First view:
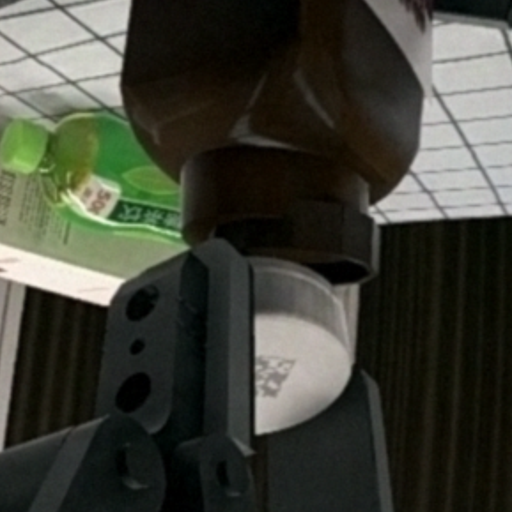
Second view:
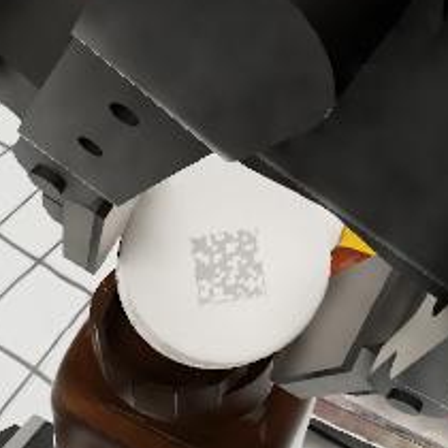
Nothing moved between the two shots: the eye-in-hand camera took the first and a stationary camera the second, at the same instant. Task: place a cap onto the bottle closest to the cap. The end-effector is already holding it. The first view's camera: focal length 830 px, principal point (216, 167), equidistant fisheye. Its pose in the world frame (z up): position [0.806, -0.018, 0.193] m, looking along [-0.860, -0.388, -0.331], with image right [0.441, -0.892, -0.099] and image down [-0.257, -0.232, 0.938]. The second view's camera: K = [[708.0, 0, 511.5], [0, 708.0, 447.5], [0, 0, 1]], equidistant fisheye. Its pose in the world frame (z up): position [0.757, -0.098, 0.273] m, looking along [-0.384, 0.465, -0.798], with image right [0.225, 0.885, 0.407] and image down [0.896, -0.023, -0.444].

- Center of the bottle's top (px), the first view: (291, 269)
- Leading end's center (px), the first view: (241, 327)
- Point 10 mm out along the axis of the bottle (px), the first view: (287, 320)
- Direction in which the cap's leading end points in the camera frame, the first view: [-0.06, -0.64, 0.77]
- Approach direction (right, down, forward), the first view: [0.10, -0.94, 0.33]
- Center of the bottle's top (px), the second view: (176, 321)
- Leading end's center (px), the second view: (217, 265)
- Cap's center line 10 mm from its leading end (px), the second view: (226, 257)
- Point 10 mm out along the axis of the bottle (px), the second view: (178, 289)
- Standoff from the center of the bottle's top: 12 mm
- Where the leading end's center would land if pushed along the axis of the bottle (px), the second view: (212, 304)
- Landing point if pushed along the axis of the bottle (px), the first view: (247, 266)
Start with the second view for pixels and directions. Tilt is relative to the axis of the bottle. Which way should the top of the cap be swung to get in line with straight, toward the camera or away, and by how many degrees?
Away from the camera, 31.3°
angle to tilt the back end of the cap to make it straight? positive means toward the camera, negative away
-31.3°
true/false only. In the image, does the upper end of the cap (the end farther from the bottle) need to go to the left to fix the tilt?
true
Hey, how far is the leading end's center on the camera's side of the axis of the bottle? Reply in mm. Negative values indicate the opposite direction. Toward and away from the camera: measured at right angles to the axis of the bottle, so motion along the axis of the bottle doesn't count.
-5
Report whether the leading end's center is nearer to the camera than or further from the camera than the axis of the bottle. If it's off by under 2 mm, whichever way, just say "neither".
Further
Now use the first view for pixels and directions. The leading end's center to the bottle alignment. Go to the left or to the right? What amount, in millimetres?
8 mm right
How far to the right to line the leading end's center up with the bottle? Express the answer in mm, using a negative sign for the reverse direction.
+8
